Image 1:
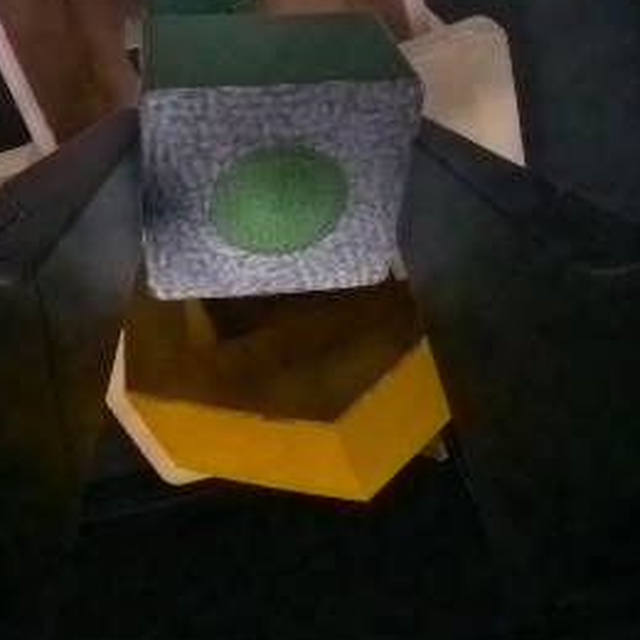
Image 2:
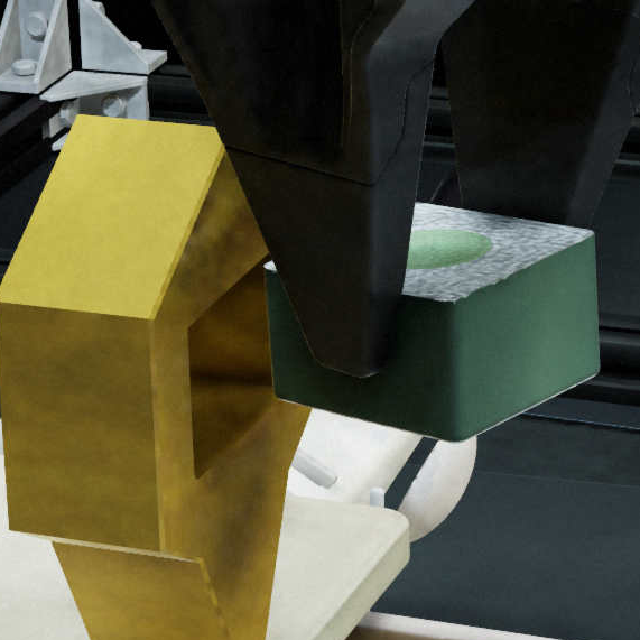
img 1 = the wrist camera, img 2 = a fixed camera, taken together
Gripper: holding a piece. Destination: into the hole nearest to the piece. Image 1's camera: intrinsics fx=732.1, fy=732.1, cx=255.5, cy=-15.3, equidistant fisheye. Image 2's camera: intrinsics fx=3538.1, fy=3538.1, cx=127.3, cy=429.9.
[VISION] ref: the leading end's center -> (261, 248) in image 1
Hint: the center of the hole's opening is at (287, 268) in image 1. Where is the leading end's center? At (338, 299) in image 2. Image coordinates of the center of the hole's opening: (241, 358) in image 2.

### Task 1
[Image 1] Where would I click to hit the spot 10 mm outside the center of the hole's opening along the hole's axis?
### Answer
(272, 230)

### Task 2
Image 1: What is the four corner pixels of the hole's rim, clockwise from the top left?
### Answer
(180, 257), (370, 194), (411, 277), (189, 350)

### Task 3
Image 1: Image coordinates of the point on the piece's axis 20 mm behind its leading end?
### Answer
(266, 148)

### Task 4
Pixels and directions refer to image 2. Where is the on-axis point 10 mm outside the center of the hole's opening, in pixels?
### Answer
(300, 365)

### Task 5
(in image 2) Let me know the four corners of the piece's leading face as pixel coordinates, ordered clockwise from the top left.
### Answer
(257, 264), (407, 200), (415, 331), (268, 400)

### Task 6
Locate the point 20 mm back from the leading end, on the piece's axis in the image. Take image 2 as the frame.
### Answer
(441, 319)

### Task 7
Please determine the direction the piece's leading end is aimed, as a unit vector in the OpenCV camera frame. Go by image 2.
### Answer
[-0.73, -0.18, 0.66]

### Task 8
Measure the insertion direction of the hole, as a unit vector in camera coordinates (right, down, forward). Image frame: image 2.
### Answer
[-0.91, -0.12, 0.39]

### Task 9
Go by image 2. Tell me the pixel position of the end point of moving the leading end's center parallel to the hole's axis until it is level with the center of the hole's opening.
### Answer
(243, 288)

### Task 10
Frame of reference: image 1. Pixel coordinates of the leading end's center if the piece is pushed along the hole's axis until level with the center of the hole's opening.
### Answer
(287, 311)

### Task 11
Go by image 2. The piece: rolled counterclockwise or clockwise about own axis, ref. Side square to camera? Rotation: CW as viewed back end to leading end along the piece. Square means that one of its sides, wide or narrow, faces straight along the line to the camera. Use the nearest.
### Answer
counterclockwise

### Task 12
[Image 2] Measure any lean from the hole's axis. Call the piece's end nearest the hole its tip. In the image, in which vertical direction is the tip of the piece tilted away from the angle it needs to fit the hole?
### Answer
Up

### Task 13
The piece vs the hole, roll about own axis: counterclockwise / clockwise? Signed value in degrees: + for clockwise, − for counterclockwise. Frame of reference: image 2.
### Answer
1

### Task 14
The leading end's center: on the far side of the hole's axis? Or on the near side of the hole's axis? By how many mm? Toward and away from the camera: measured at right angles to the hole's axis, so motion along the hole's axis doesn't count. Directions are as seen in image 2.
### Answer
2.4 mm to the near side

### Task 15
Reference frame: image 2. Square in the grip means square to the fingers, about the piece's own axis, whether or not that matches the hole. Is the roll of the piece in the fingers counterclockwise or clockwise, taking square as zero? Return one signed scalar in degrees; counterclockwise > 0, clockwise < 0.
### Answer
6

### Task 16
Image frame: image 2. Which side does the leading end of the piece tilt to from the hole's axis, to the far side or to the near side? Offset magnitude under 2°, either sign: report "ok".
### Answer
far side

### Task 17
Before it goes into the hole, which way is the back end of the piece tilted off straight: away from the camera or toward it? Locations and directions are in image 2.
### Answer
The back end is tilted 18° toward the camera.
